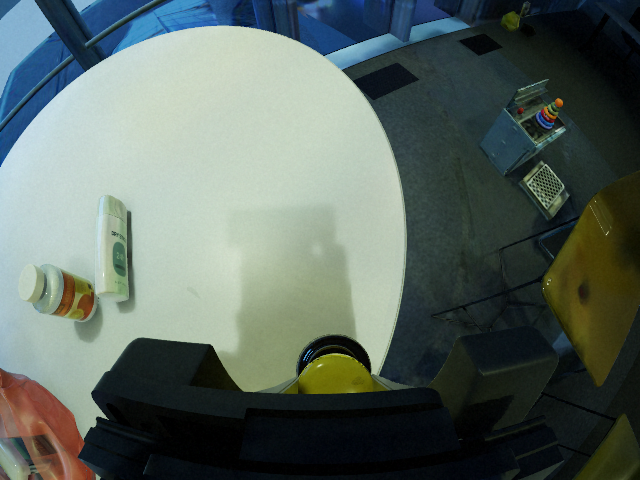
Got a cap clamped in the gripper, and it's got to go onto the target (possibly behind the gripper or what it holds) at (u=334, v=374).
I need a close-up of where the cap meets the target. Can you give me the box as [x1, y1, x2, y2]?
[270, 320, 390, 440]
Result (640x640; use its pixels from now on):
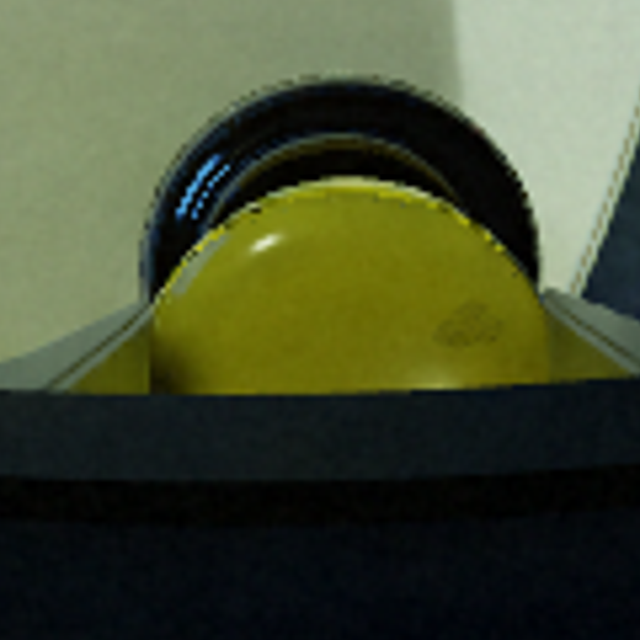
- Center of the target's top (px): (341, 290)
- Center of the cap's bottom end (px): (348, 364)
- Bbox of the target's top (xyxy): [195, 148, 487, 429]
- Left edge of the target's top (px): (194, 289)
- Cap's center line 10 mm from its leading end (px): (348, 386)
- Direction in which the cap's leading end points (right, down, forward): [0.04, 0.28, 0.96]

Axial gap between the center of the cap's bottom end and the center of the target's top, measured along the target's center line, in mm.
Unclear from nearly end-on: probably 4 to 23 mm. A look from the side would help.
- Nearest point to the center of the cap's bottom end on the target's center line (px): (342, 298)
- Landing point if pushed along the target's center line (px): (347, 354)
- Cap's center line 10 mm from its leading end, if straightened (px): (349, 379)

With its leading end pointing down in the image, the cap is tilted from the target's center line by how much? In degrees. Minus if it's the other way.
-4

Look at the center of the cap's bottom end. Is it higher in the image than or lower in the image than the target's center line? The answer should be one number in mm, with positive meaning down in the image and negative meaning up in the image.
7
